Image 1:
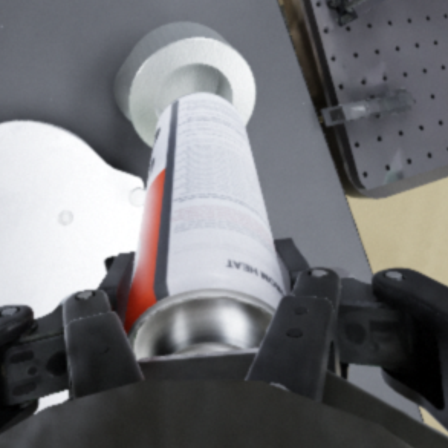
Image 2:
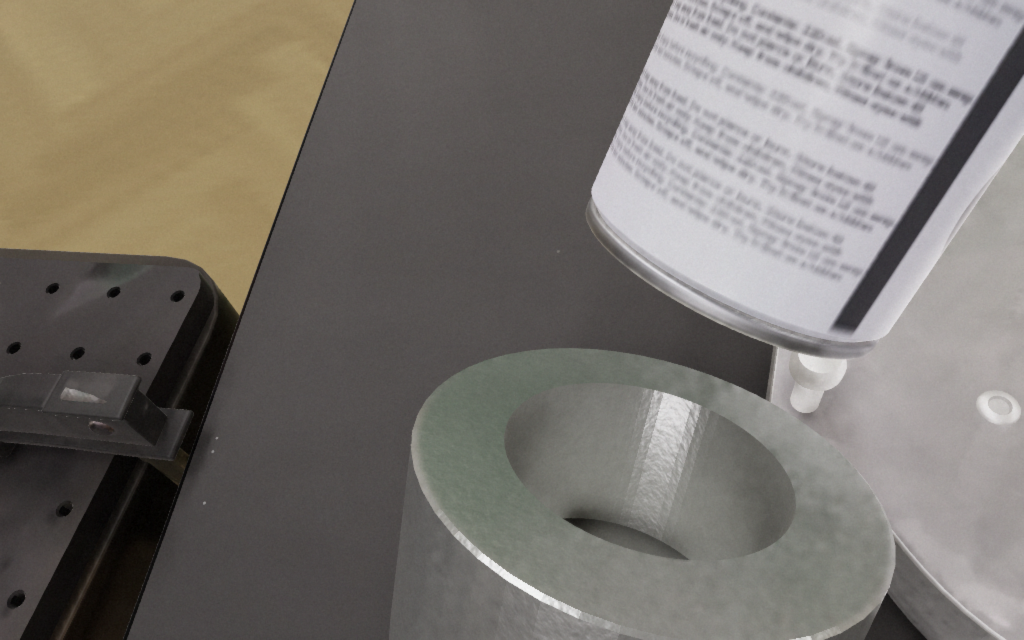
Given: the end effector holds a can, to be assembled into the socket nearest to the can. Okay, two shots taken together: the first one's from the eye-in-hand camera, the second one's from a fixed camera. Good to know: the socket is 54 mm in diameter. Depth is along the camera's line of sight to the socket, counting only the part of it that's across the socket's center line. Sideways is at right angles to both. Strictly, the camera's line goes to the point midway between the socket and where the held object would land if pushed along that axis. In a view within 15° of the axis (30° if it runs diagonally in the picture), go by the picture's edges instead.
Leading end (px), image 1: x=200, y=131
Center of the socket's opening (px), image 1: x=194, y=101
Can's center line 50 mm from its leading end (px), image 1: x=202, y=180
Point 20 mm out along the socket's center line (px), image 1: x=201, y=113
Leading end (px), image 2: x=725, y=271
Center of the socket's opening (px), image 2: x=647, y=457
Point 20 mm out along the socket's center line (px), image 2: x=673, y=363
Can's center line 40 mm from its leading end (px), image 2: x=854, y=36
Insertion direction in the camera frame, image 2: [-0.15, 0.90, 0.41]
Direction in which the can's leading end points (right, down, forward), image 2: [-0.35, 0.83, 0.43]
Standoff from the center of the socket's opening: 37.4 mm
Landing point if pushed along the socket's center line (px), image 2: x=672, y=454
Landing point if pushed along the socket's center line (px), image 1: x=188, y=106
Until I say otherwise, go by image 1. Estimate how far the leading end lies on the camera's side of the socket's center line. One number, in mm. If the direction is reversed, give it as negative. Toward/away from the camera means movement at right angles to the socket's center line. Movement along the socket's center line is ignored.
-1.0
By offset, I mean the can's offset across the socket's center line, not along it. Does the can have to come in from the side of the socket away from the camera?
Yes
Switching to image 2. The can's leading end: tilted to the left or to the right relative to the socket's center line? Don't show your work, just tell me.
Left
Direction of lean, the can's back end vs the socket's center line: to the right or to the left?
Right
